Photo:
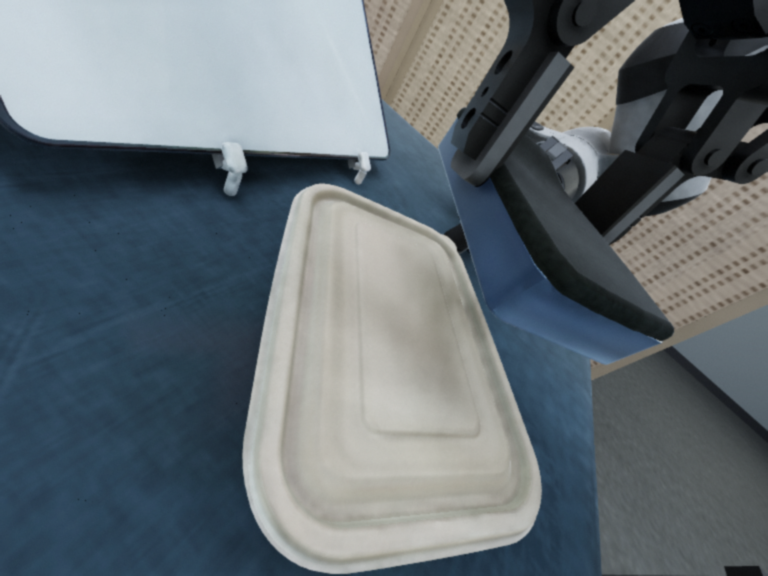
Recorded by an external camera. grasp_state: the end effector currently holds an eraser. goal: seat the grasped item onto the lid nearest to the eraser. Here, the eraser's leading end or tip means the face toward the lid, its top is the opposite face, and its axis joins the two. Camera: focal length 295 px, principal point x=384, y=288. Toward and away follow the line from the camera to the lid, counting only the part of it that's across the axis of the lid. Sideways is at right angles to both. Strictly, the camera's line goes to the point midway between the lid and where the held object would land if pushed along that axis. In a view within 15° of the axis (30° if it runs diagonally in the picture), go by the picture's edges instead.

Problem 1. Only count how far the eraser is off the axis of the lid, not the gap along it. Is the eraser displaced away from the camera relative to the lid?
Yes
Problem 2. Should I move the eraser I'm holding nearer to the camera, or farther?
I should move it nearer.
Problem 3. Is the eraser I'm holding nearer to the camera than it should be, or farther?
It's farther than it should be.
